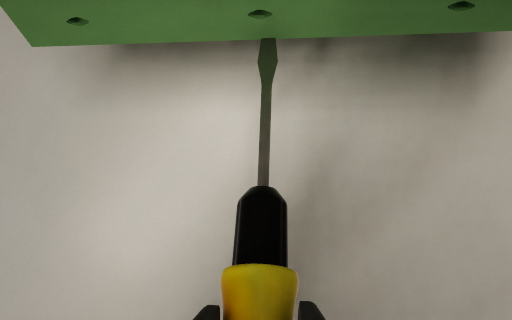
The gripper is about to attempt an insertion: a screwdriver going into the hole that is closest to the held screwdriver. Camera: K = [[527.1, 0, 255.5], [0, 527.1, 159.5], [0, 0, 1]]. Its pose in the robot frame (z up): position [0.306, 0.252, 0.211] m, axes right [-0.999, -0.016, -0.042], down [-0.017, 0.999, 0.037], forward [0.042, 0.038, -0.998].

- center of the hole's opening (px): (260, 14)
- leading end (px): (268, 38)
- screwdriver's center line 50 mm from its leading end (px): (262, 207)
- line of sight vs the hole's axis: 48°
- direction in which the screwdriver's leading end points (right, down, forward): [0.04, -0.90, 0.43]
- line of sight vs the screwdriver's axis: 51°
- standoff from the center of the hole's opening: 0.19 cm
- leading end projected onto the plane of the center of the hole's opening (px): (268, 32)
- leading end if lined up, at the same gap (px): (259, 20)
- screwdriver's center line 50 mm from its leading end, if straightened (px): (258, 205)
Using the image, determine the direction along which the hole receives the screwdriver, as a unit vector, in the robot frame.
[-0.02, -0.87, -0.49]
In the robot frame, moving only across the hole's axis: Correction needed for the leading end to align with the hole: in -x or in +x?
+x
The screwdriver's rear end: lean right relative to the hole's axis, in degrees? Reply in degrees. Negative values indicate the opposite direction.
+1
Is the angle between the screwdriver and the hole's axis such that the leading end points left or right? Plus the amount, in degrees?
left, 1°
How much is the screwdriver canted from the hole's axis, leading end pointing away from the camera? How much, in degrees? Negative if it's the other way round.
-1
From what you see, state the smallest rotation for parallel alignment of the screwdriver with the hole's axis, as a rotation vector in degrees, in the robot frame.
[1, 0, -1]
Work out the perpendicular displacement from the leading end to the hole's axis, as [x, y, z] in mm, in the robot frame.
[2.3, -3.6, 6.3]
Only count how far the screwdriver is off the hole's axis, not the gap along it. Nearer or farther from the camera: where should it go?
nearer
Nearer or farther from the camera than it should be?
farther
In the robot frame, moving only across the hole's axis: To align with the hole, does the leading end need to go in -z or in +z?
+z
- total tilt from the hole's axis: 2°
